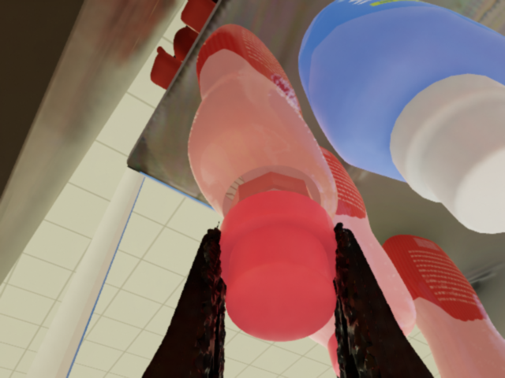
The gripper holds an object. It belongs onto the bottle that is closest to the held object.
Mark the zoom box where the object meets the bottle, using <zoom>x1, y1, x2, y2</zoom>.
<zoom>160, 128, 410, 378</zoom>
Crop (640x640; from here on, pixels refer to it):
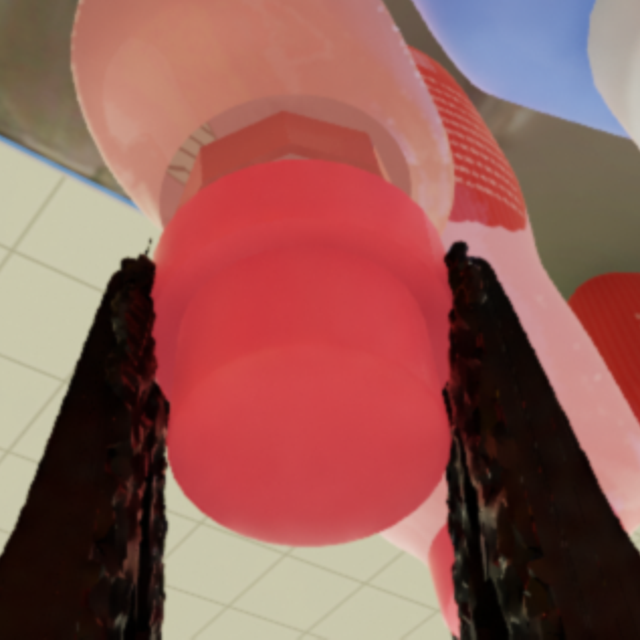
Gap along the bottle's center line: 0.0089 m
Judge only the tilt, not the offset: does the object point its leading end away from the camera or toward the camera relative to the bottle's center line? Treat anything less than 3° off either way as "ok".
Away
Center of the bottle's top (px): (292, 242)
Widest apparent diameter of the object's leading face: 299 px
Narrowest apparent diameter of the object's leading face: 241 px
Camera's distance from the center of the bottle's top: 12.5 cm
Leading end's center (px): (298, 289)
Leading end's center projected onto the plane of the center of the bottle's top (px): (290, 243)
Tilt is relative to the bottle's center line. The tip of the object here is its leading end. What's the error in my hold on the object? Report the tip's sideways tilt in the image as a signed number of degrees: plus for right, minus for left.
4°
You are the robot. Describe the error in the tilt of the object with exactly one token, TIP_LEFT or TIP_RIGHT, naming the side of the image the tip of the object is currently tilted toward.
TIP_RIGHT
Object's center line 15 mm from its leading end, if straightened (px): (315, 381)
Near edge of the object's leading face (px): (276, 160)
